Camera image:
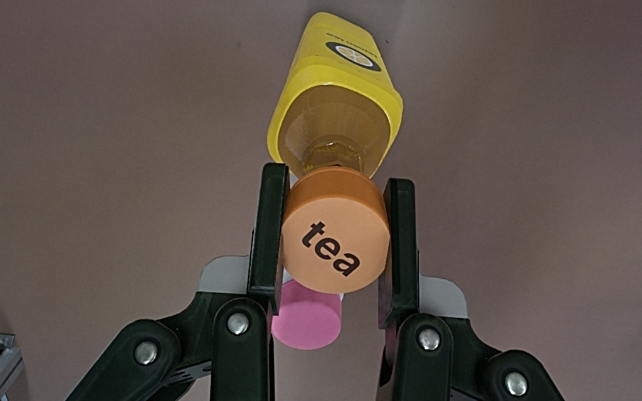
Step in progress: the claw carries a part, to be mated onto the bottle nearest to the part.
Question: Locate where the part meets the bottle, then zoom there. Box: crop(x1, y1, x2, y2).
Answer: crop(230, 30, 520, 320)
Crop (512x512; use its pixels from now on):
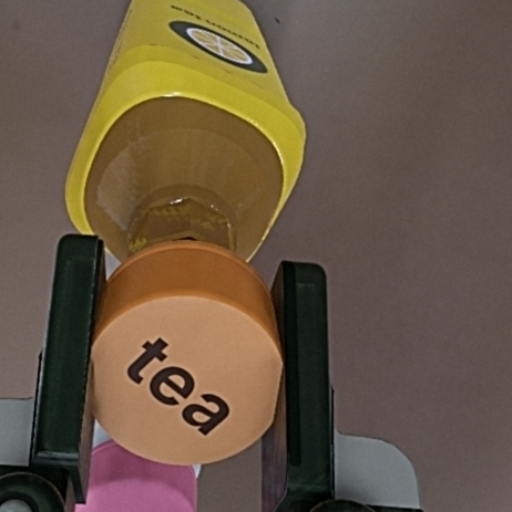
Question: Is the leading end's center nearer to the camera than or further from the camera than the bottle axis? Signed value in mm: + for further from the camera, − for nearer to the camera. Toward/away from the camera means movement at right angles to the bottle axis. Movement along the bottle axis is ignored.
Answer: -13.0
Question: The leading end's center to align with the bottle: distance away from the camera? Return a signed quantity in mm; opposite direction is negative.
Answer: 13.0
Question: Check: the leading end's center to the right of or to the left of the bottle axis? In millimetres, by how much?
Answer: Right, 0.3 mm
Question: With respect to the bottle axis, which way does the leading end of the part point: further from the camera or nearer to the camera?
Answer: Further
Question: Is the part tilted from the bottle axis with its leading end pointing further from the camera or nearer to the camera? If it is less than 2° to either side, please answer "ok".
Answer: Further
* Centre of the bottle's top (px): [182, 281]
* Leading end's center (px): [184, 320]
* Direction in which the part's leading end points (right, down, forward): [0.04, -0.45, 0.89]
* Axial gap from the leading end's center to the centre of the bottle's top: 35.2 mm
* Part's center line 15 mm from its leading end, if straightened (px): [185, 373]
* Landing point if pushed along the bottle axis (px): [184, 229]
